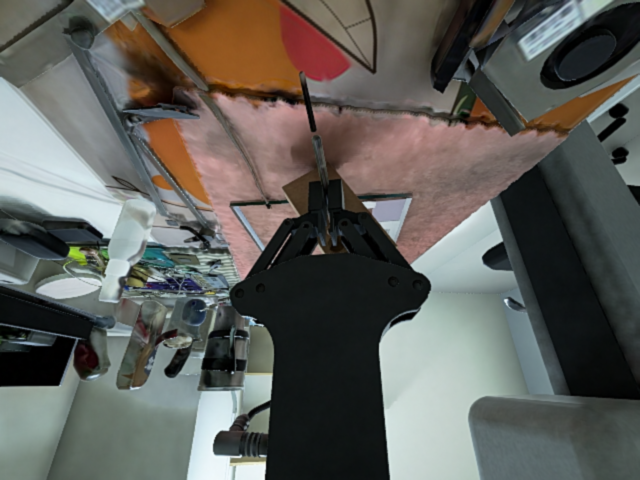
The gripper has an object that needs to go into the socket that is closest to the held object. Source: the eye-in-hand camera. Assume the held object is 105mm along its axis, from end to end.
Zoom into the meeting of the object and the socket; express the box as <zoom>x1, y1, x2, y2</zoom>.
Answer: <zoom>290, 200, 390, 300</zoom>
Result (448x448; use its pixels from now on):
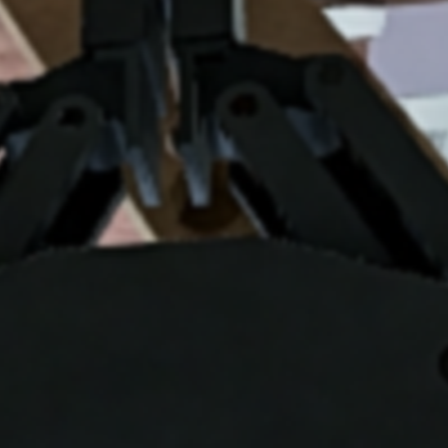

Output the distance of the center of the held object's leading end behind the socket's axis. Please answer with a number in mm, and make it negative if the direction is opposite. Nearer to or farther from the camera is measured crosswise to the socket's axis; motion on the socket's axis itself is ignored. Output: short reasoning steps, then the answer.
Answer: Leading end at (197, 143), socket at (207, 196)
Gap along the axis ≈ 13.7 mm
Pushed straight in, it lands at (205, 182)
Its miss has a component of 14.2 px away from the viewer
Scale that way ≈ 5.42 px/mm
Offset = 14.2 / 5.42 = 2.6 mm
=> 2.6
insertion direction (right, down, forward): [0.14, 0.44, 0.89]
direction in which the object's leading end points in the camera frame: [0.16, 0.57, 0.80]
